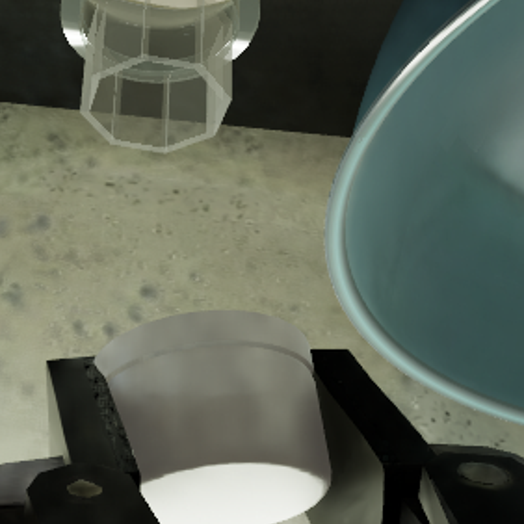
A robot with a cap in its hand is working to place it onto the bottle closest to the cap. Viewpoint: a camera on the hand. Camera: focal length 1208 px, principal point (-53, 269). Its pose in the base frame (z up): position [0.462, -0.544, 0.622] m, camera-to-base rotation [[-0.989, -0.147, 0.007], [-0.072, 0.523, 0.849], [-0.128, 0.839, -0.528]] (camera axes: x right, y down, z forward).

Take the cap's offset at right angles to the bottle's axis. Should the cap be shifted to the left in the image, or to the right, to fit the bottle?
It should be shifted to the left.
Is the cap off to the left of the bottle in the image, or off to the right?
It's off to the right.
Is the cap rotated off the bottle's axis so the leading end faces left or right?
left
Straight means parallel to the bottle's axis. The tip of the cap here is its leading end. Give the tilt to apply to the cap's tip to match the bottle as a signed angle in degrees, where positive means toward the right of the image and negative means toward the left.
+9°
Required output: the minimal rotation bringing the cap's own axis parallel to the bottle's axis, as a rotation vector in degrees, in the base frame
[0, 9, 0]
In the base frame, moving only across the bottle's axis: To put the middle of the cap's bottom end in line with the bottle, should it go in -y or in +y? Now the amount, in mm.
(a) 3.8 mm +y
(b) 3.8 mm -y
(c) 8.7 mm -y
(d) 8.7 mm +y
a
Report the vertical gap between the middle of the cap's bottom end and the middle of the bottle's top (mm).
47.0
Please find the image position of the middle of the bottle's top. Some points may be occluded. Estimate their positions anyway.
(154, 106)
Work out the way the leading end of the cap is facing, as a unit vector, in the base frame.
[0.15, 0.00, -0.99]
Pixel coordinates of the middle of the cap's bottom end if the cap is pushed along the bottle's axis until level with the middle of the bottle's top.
(204, 97)
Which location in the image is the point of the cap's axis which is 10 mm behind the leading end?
(208, 429)
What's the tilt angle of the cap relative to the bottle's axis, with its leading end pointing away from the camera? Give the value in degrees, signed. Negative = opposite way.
-2
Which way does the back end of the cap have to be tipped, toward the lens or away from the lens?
Toward the lens
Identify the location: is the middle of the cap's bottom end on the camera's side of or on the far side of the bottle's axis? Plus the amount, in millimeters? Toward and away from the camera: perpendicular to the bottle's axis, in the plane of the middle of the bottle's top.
2.2 mm to the camera's side
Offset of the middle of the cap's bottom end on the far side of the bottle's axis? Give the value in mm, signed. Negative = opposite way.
-2.2
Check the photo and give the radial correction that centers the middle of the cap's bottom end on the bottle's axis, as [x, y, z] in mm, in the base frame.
[7.1, 3.8, 0.0]
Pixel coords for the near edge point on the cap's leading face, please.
(203, 309)
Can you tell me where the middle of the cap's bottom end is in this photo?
(198, 361)
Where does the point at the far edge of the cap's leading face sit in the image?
(194, 406)
